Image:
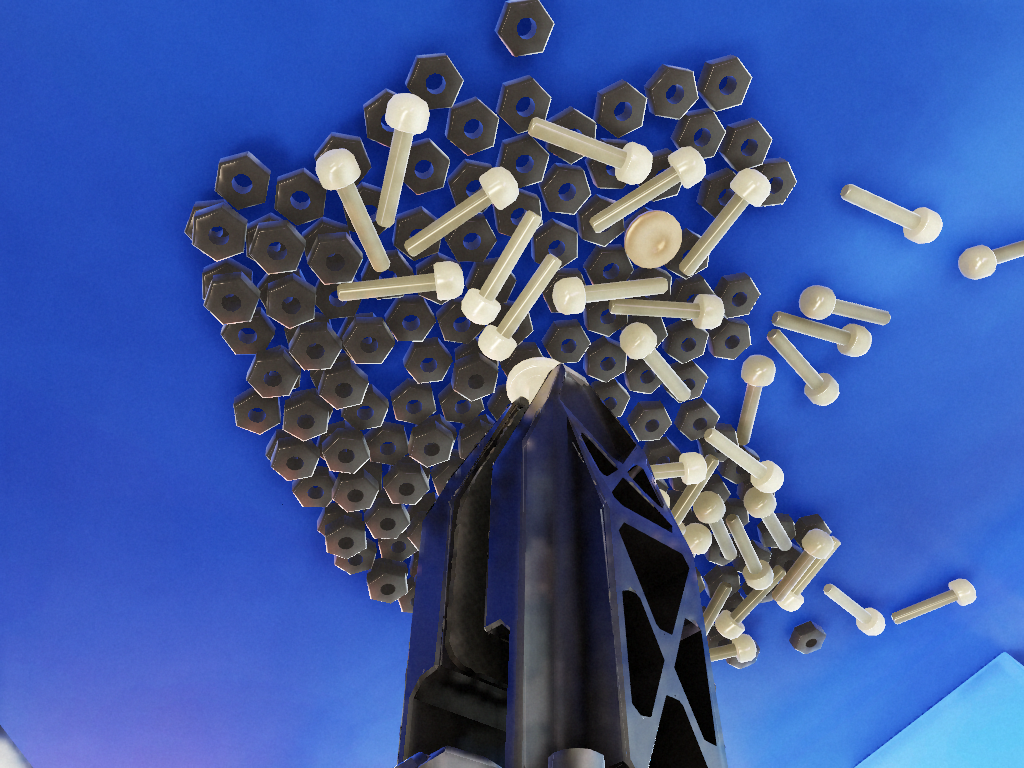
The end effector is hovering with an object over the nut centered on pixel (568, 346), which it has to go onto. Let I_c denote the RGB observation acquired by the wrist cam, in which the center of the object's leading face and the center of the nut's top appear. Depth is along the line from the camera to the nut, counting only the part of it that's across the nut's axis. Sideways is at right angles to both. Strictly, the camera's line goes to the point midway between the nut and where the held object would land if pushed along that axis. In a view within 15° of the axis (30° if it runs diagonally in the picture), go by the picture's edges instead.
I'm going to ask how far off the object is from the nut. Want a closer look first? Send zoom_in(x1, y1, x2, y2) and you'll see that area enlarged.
zoom_in(440, 300, 640, 500)
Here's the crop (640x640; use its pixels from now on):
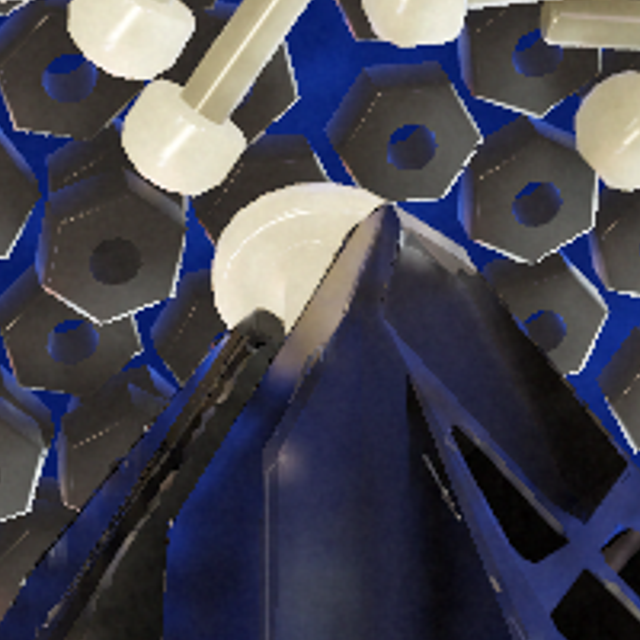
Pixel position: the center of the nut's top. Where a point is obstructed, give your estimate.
[411, 147]
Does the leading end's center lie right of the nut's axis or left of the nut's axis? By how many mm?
left, 7.4 mm
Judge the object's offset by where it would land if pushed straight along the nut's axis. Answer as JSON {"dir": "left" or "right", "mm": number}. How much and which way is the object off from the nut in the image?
{"dir": "left", "mm": 7.4}
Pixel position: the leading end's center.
[321, 267]
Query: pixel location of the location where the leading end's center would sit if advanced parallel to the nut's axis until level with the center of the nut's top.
[293, 205]
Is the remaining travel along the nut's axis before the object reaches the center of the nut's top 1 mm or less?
no
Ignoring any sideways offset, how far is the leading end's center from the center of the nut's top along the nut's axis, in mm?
7.2 mm
